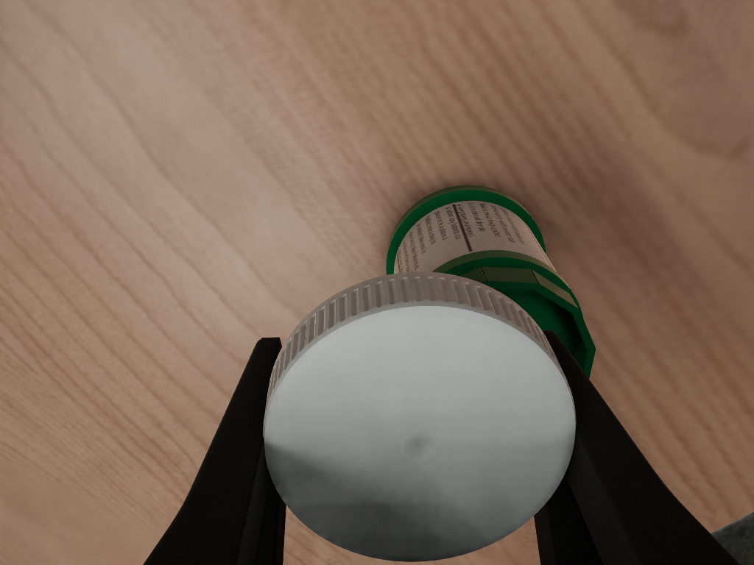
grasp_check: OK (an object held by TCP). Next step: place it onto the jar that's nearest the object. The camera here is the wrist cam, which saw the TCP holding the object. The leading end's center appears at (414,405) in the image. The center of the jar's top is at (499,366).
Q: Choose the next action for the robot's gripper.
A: Shift the object 14.5 mm to the right and 15.1 mm away from the viewer. Then guide it straight on.
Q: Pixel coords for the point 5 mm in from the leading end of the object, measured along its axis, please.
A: (417,426)
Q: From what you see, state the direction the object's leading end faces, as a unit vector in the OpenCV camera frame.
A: [-0.04, -0.41, 0.91]
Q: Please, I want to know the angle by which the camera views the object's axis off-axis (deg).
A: 34.5°
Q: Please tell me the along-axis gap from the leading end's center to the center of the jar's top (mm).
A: 28.1 mm
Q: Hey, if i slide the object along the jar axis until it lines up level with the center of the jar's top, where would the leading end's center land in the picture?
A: (403,313)
